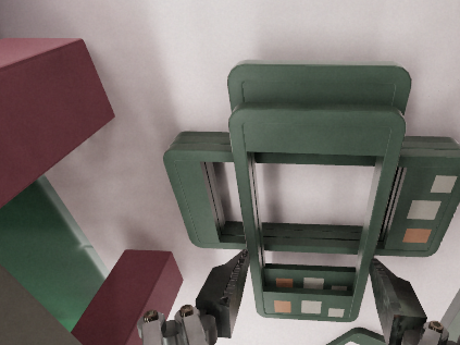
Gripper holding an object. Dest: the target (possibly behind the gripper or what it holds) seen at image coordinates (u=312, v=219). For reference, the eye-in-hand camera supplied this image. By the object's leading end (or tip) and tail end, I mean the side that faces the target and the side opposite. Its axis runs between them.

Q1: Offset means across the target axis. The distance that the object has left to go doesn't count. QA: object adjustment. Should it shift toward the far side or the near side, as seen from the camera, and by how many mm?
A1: Near side, 15.3 mm
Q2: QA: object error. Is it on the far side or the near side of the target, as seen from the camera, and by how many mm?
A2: Far side, 15.3 mm
